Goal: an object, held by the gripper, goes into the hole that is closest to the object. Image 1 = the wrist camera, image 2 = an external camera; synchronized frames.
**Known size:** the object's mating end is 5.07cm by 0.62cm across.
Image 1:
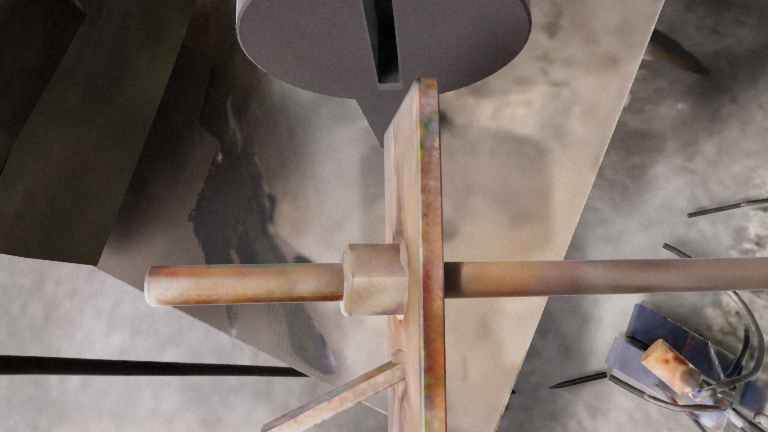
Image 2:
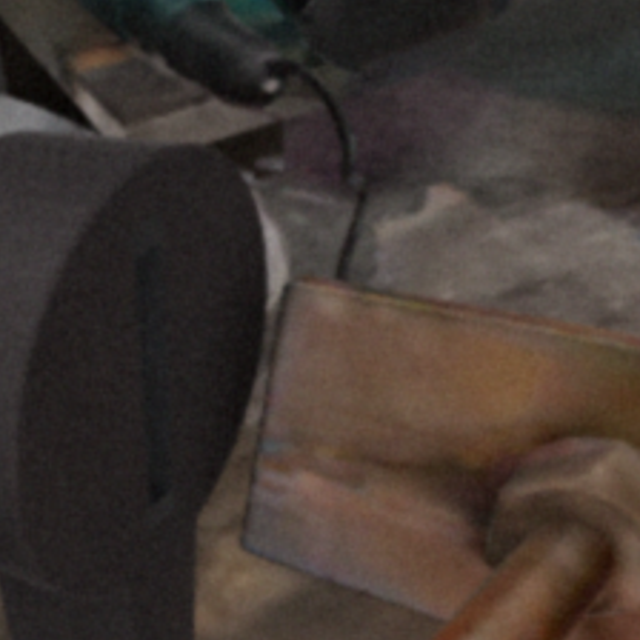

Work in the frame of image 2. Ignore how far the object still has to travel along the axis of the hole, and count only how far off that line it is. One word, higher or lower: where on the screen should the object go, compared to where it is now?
higher
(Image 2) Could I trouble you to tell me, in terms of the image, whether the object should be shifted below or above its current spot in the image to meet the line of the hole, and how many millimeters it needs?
Above, 1 mm
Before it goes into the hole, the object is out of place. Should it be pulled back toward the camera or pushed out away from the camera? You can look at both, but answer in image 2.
Pulled back
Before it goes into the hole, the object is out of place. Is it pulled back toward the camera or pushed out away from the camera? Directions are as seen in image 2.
Pushed out
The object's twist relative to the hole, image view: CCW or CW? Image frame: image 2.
CW
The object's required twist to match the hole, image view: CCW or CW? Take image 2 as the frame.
CCW
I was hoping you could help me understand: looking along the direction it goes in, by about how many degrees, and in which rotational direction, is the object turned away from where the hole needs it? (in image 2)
13.4° clockwise
